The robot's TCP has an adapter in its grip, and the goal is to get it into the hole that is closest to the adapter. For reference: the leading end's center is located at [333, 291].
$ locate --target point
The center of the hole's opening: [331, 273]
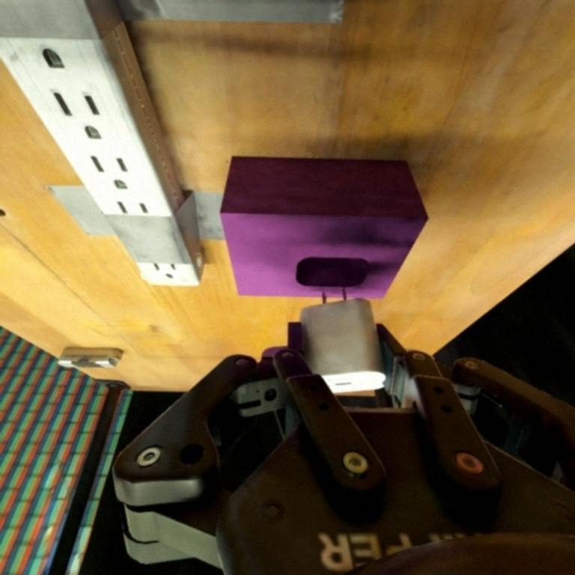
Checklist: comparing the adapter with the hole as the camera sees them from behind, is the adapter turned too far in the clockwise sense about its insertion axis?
No

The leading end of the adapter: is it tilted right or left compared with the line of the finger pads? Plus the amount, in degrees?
1 deg right

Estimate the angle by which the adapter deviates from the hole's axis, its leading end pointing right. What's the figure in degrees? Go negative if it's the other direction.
0

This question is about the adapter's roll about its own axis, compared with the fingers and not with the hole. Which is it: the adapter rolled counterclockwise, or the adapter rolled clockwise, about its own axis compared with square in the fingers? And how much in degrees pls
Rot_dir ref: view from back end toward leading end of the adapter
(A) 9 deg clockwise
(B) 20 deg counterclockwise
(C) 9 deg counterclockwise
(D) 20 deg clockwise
B
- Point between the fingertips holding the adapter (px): [333, 337]

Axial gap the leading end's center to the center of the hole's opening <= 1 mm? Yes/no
No
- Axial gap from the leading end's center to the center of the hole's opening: 12.2 mm
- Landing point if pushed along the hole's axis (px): [332, 276]
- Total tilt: 2 deg
